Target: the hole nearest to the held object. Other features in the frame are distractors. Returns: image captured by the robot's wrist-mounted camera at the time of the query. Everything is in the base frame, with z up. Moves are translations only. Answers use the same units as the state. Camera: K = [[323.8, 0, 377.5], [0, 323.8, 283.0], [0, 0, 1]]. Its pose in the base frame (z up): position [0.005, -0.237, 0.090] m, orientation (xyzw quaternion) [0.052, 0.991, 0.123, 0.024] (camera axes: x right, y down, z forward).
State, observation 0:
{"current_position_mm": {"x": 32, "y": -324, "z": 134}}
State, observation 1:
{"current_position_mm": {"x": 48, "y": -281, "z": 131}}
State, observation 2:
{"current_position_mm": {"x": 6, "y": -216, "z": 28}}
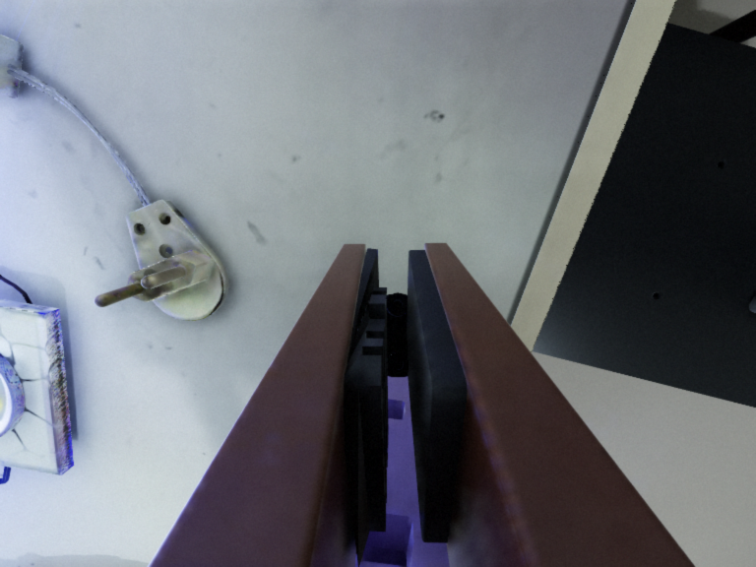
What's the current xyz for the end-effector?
{"x": 6, "y": -216, "z": 28}
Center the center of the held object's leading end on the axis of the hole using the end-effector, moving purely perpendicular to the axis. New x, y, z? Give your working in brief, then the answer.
Now at {"x": 6, "y": -216, "z": 28}
Move by {"x": -2, "y": 1, "z": 5}
x: 6 - 2 = 4
y: -216 + 1 = -215
z: 28 + 5 = 33
Final answer: {"x": 4, "y": -215, "z": 33}
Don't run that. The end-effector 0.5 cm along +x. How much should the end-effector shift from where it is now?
{"x": 5, "y": 0, "z": 0}
